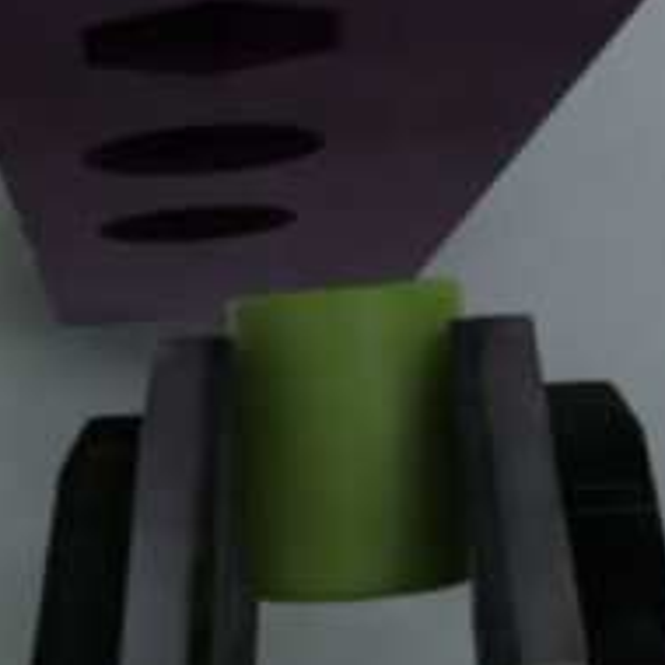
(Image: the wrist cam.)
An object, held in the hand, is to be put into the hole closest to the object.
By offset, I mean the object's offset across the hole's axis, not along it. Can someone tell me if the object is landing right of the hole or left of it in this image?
It's landing right of it.

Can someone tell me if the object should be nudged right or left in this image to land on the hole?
It should be nudged left.

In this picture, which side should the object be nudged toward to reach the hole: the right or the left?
It should be nudged toward the left.

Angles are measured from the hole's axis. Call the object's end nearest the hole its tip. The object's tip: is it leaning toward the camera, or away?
toward

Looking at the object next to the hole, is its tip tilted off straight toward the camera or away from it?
Its tip is tilted off toward the camera.

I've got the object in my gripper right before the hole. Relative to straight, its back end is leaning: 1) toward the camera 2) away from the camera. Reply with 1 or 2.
2
